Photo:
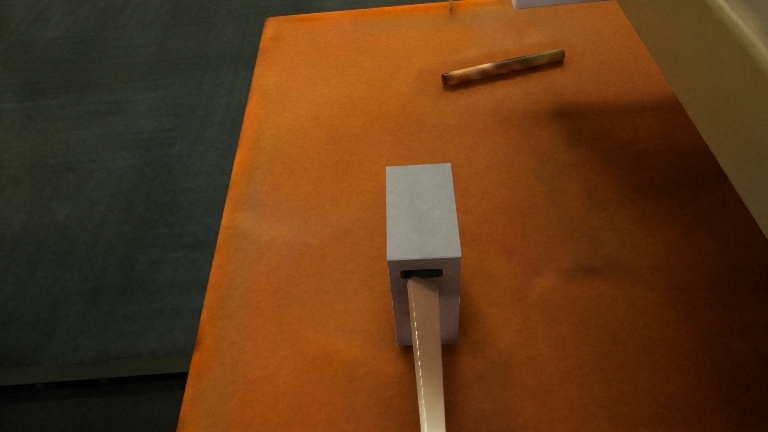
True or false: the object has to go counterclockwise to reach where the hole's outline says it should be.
True.
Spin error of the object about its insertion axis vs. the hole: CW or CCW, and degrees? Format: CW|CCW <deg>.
CW 28
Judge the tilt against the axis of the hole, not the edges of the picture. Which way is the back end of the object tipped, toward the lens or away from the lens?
Toward the lens
